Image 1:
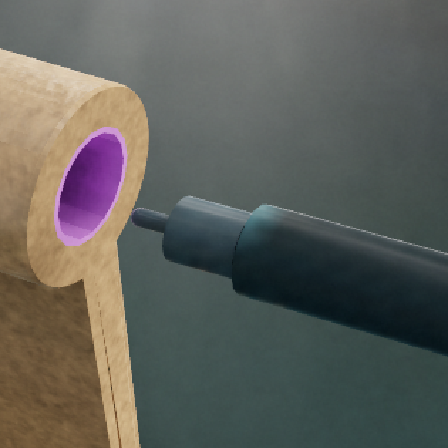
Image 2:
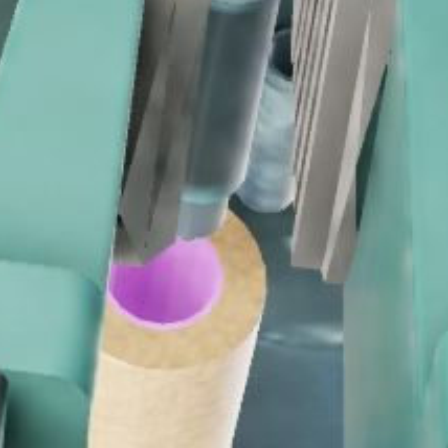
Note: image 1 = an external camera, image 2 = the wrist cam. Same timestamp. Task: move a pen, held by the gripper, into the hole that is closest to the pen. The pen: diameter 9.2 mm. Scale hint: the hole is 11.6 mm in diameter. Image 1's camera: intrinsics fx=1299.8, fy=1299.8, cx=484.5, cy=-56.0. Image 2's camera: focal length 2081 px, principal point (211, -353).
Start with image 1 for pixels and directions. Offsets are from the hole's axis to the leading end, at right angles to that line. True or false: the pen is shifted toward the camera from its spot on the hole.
True
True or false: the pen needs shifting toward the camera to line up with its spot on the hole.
False
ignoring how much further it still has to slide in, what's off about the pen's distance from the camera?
it's too close
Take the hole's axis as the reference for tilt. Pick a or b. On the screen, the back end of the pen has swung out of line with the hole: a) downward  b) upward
b
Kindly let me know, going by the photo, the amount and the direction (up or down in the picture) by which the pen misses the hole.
Down, 1.5 mm
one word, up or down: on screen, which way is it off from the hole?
down
